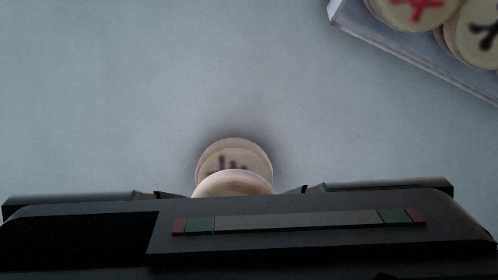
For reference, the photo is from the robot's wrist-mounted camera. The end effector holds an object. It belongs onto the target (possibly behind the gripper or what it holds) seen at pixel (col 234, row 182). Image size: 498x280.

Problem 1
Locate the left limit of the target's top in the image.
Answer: (196, 184)
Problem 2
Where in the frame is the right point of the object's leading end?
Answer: (278, 206)
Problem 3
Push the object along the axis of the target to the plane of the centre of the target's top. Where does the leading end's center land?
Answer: (232, 172)
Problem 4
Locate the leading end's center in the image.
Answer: (234, 208)
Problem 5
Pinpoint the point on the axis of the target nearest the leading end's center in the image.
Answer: (236, 220)
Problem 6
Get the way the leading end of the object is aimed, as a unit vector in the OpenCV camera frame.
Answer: [-0.03, -0.33, 0.94]
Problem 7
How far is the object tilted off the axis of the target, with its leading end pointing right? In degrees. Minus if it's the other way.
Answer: 0
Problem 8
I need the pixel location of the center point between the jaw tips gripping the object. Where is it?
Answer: (234, 221)
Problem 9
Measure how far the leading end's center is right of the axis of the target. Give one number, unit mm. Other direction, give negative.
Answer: 0
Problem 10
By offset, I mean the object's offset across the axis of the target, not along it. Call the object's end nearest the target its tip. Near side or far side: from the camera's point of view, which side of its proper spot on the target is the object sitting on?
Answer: Near side
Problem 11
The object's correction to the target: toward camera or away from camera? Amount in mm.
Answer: Away from camera, 4 mm.
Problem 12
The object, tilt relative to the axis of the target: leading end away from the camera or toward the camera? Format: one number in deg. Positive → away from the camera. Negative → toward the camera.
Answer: 1
